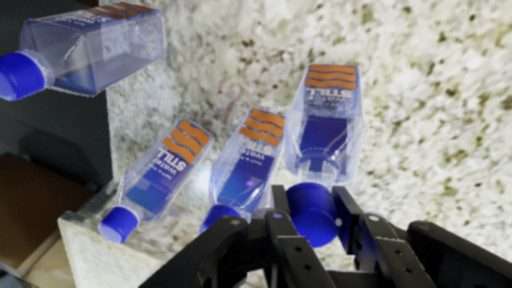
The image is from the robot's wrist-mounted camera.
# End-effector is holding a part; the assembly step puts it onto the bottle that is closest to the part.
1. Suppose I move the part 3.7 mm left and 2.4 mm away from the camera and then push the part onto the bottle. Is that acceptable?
Not yet. That move goes the wrong way. Tilt the part's tail end 15° left and 3° away from the camera, pivoting on its leading end. Move the part 3.7 mm right and 2.4 mm away from the camera. Then push it straight on.

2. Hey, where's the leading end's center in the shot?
(306, 202)

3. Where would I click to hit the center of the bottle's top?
(314, 192)

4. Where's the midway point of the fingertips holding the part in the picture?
(305, 202)

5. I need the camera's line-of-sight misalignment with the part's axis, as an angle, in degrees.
44

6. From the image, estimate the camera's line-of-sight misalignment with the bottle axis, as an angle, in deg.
42

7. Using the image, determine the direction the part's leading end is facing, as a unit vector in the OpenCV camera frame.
[0.02, -0.52, 0.86]

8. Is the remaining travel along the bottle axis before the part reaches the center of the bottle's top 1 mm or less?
No

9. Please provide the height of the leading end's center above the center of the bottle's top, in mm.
12.9

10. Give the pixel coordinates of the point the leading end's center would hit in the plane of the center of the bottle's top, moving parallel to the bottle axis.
(308, 188)
